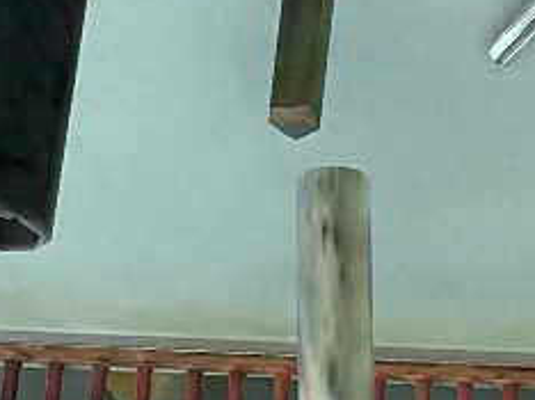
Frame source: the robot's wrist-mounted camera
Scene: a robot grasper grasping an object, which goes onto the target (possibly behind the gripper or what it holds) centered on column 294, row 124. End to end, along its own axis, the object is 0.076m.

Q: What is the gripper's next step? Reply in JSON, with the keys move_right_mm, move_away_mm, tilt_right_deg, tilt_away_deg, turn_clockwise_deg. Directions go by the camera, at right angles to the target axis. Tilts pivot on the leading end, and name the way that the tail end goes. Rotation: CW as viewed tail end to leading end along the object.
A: {"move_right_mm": -6.9, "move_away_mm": -6.1, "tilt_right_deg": -5, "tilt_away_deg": -6, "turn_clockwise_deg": 0}
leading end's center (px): x=333, y=182
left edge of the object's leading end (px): x=295, y=181
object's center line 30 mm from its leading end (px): x=335, y=361
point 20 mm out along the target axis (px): x=285, y=242
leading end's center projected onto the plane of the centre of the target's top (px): x=335, y=151
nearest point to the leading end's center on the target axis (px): x=292, y=157
